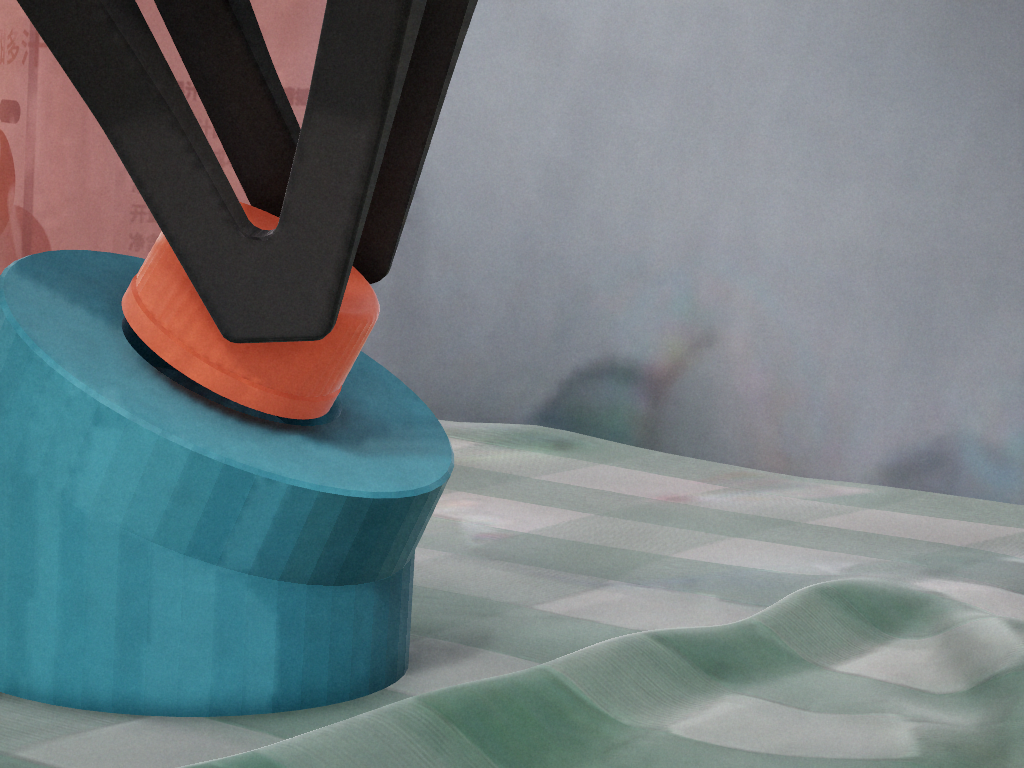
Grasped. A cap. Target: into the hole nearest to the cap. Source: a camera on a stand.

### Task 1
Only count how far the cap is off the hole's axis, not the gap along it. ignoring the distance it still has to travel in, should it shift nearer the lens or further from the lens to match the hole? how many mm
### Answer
further from the lens, 6 mm
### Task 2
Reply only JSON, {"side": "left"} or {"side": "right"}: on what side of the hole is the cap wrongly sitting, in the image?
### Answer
{"side": "left"}
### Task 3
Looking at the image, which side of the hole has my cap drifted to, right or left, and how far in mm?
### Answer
Left, 1 mm
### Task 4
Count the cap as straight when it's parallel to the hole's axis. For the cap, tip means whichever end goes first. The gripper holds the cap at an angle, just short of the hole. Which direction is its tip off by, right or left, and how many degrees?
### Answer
Left, 5 degrees
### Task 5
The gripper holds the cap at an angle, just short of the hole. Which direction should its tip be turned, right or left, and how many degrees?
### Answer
Right, 5 degrees
